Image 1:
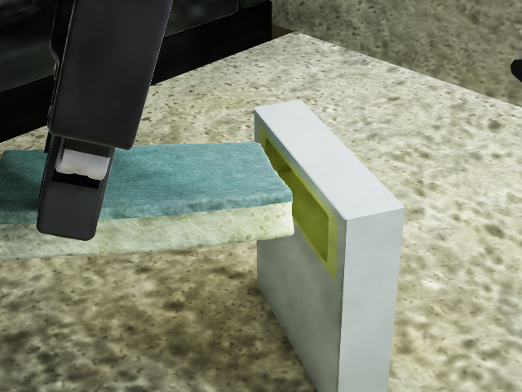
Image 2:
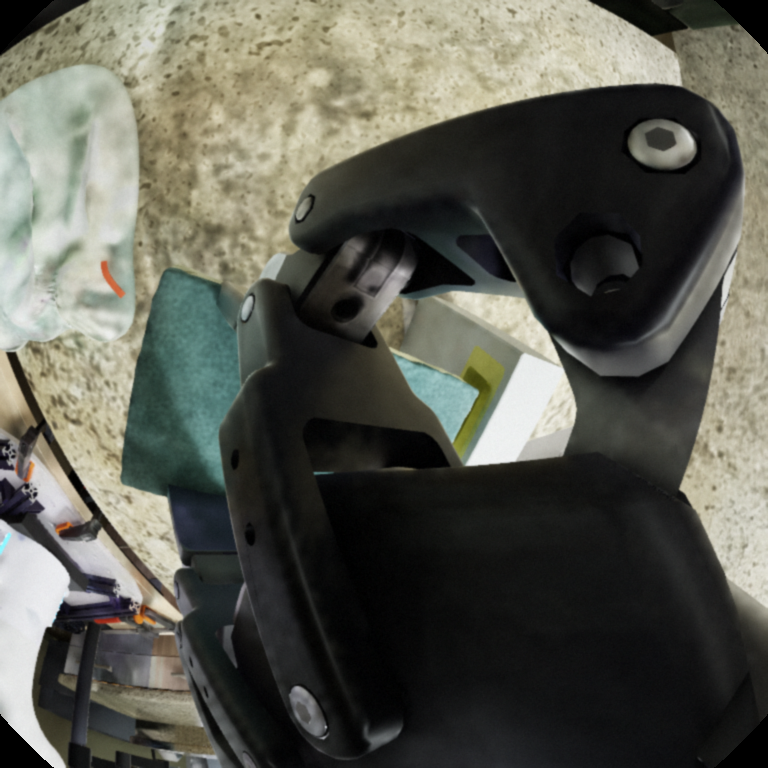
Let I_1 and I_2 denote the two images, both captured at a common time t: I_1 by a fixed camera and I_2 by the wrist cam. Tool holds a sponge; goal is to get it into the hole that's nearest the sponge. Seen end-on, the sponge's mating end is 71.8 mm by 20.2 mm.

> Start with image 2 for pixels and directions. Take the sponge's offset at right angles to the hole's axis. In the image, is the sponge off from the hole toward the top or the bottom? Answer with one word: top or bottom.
bottom

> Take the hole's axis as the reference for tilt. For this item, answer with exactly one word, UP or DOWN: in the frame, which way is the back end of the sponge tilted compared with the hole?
UP

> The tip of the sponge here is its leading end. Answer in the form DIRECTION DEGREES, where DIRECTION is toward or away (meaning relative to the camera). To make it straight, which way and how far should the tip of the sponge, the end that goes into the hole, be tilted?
toward 7

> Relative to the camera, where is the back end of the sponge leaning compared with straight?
Toward the camera

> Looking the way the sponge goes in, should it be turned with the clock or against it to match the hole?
With it

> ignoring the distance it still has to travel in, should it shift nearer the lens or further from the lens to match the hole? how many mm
further from the lens, 6 mm
